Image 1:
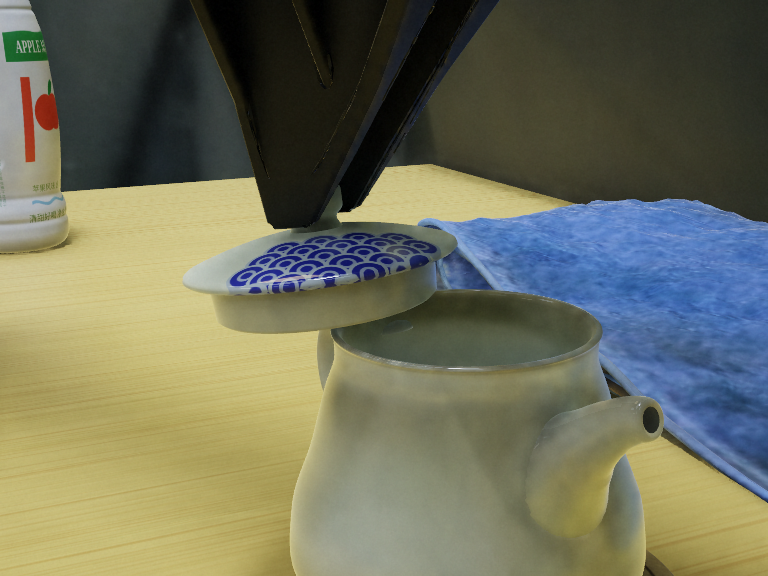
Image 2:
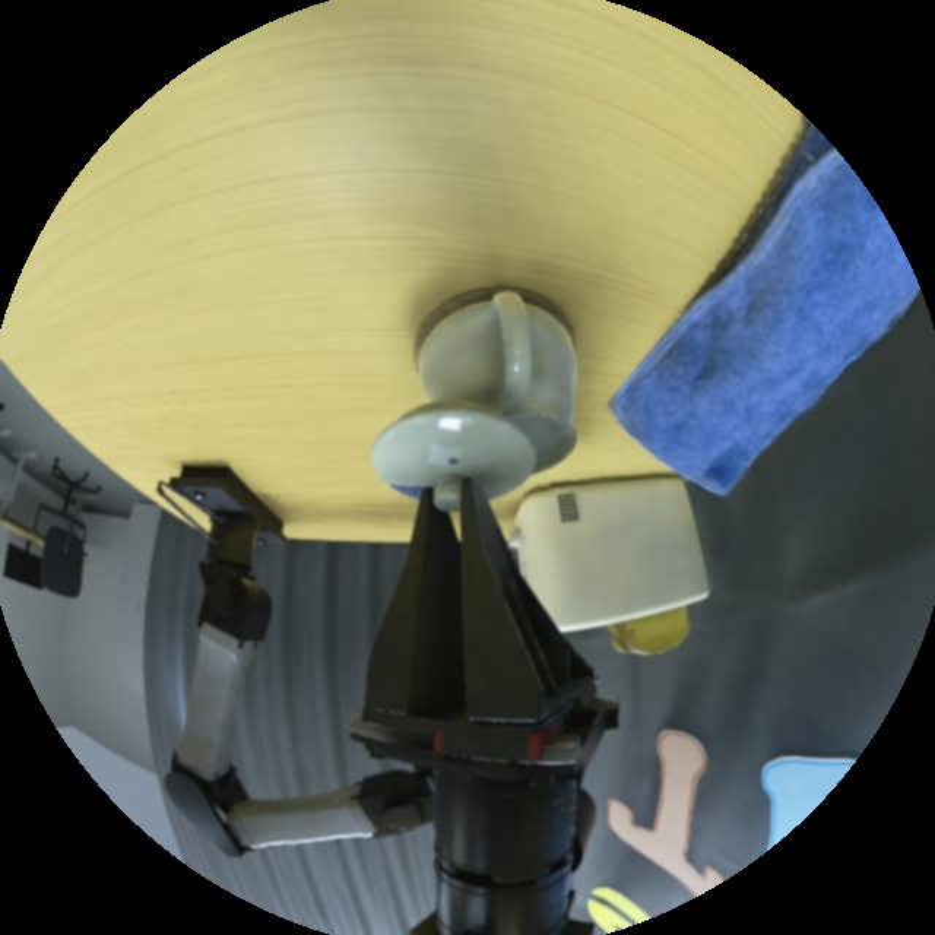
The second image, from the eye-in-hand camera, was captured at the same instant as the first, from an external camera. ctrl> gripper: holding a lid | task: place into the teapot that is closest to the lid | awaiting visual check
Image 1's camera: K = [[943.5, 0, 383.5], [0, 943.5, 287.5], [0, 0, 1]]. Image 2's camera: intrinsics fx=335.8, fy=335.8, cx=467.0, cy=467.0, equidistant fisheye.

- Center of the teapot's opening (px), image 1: (464, 323)
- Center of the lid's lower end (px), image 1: (327, 304)
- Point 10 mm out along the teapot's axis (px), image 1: (464, 281)
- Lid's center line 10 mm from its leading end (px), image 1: (321, 262)
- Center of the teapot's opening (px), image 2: (511, 452)
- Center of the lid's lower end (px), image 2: (454, 442)
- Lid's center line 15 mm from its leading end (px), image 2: (453, 474)
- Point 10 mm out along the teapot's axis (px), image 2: (513, 471)
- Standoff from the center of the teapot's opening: 4.5 mm
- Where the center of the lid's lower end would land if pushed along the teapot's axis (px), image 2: (453, 433)
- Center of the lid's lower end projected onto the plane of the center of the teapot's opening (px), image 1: (328, 323)
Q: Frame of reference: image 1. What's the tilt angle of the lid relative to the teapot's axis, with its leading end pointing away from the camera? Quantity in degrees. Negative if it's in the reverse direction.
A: -3
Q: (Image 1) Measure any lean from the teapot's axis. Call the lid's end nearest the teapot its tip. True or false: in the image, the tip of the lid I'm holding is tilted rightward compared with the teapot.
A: True
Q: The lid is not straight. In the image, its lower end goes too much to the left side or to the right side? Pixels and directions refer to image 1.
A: right
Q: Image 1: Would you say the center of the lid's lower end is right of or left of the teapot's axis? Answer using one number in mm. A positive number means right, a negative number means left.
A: -31.7
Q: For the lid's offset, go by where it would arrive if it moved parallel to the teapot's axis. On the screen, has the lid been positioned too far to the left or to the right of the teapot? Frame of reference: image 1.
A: It has been positioned too far to the left.
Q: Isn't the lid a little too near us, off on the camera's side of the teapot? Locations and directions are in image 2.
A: Yes
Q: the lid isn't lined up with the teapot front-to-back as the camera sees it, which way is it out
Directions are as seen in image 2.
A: forward, toward the camera
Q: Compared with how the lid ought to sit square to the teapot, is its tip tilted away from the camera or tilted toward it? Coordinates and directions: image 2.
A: Away from the camera
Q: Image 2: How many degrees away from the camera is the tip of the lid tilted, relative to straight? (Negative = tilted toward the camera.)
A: 6°
